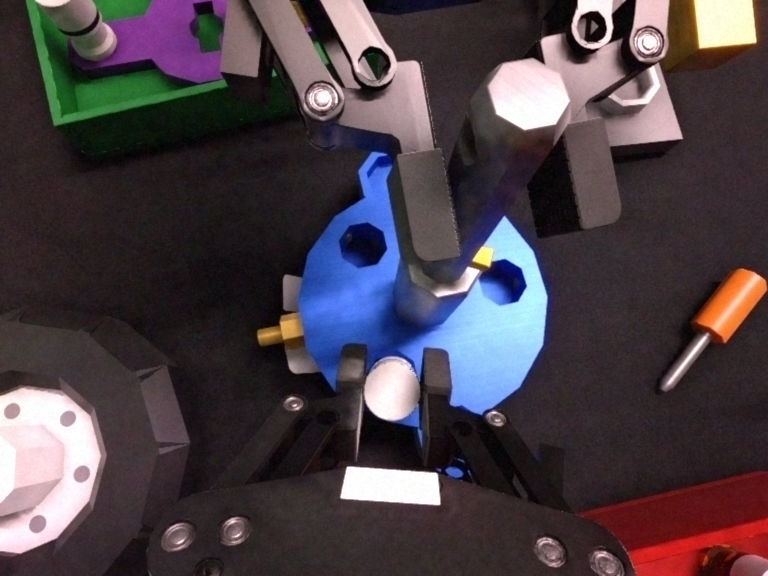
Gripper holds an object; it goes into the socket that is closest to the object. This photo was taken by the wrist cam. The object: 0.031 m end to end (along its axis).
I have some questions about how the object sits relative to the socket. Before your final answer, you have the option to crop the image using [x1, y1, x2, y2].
[320, 330, 420, 430]
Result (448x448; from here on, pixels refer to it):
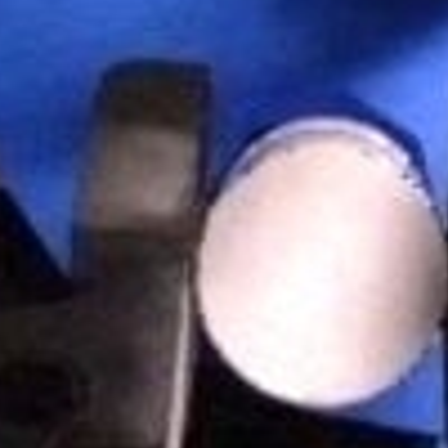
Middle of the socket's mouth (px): (324, 205)
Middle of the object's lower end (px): (323, 225)
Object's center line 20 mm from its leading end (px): (323, 255)
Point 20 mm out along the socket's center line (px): (337, 188)
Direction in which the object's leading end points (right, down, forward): [0.02, 0.08, 1.00]
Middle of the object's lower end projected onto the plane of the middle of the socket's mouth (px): (322, 227)

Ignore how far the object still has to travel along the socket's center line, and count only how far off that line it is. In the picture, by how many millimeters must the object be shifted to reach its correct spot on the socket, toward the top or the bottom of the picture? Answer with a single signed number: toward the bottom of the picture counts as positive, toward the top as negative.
-2 mm

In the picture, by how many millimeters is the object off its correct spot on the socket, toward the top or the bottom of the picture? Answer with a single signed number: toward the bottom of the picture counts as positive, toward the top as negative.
+2 mm

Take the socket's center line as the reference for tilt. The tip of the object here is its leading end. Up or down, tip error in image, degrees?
Up 10°
